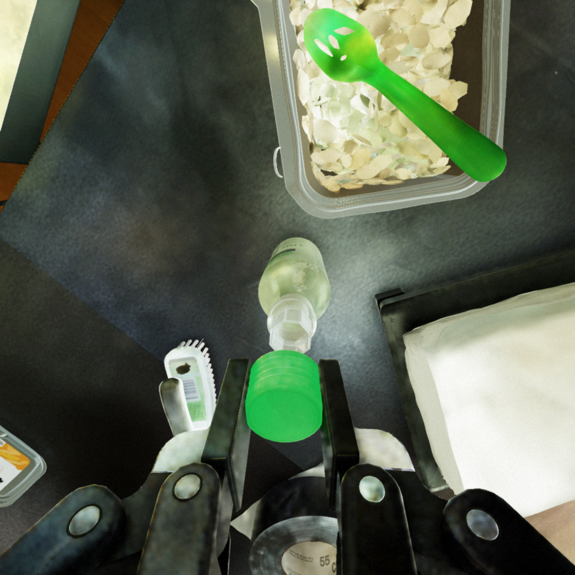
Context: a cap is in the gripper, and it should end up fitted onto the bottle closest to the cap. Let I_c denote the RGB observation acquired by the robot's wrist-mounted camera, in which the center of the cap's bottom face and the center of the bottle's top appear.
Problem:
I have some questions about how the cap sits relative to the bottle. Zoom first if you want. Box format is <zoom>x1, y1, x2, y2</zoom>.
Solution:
<zoom>180, 250, 350, 420</zoom>
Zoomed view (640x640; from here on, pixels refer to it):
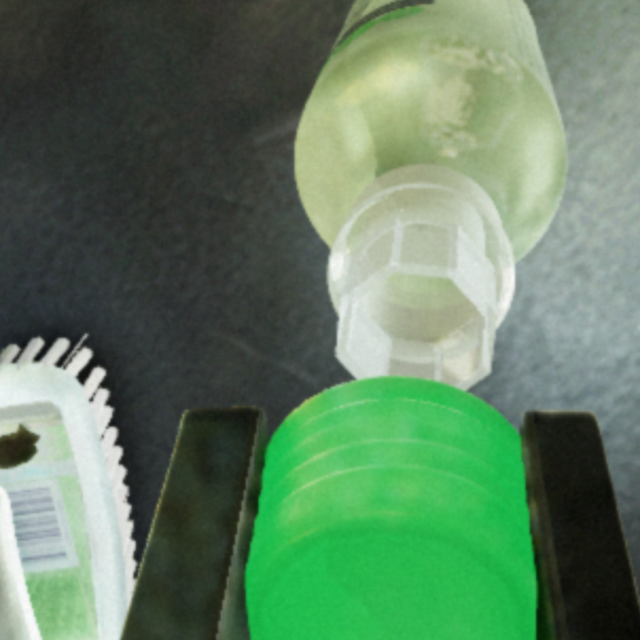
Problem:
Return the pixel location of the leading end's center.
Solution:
[398, 473]
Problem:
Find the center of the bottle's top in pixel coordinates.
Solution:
[416, 336]
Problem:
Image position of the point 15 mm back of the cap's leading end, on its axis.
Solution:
[391, 600]
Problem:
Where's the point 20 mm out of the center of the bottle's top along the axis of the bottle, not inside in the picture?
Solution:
[408, 425]
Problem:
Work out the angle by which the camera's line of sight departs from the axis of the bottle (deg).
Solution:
27°
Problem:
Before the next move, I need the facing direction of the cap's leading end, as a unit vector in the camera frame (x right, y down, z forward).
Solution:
[0.03, -0.44, 0.90]
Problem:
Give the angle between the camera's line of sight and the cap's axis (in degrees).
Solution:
42°
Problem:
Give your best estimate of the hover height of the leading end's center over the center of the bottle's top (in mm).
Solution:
31.2 mm
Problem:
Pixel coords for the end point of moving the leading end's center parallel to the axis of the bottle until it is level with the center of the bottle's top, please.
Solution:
[412, 323]
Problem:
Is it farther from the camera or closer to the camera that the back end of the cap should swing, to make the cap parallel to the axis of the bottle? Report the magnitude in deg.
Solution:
closer, 9°
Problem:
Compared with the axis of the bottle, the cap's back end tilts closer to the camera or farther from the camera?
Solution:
farther
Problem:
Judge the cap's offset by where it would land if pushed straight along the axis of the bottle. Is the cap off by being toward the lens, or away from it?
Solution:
Toward the lens, 1.6 mm.
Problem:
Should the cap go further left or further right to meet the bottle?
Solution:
right
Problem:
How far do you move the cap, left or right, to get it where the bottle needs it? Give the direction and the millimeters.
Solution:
0.6 mm right
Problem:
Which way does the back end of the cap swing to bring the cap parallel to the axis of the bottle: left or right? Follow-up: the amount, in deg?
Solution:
left, 1°
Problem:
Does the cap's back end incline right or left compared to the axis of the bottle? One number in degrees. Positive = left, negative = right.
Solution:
-1
